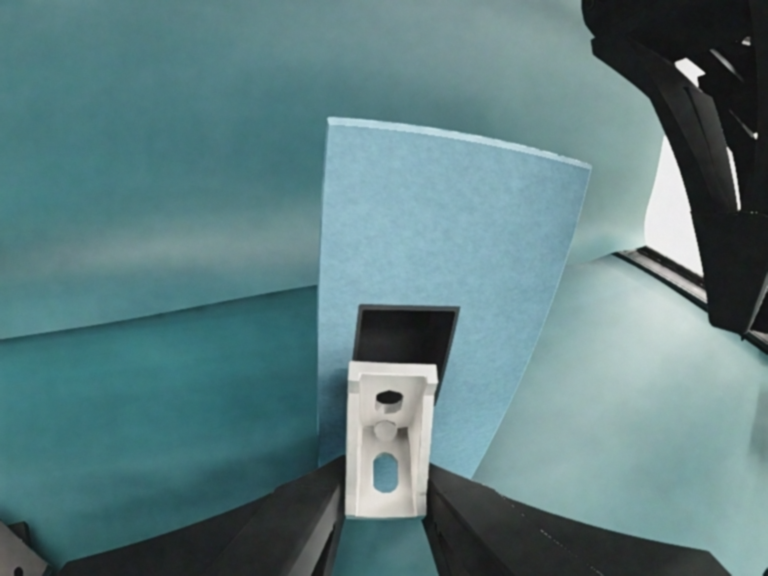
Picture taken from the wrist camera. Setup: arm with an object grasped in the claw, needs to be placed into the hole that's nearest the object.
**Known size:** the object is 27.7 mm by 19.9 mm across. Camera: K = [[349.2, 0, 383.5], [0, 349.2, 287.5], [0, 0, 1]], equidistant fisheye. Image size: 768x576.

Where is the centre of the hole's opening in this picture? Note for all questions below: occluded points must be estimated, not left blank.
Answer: (401, 363)
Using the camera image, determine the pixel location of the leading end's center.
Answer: (387, 396)
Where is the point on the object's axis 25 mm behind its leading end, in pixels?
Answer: (389, 495)
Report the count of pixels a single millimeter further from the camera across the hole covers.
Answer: 2.9
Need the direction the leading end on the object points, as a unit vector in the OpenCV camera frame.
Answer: [0.00, -0.65, 0.76]
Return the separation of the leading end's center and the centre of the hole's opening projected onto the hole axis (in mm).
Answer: 6 mm
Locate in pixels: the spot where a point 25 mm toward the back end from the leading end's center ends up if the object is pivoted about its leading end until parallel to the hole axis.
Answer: (406, 485)
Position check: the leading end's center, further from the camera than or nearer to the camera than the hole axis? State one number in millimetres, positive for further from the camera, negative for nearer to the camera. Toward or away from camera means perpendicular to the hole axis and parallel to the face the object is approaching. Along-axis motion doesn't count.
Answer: 4
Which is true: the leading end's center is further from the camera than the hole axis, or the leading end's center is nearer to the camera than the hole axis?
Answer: further
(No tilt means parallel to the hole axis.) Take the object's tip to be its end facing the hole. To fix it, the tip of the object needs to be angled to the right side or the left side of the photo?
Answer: It needs to be angled to the left side.
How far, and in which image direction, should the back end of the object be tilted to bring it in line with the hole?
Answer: 10° to the right
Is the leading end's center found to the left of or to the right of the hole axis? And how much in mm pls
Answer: left, 5 mm
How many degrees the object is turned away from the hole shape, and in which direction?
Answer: 4° counterclockwise
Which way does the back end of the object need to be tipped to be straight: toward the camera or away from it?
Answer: The back end needs to be tipped toward the camera.
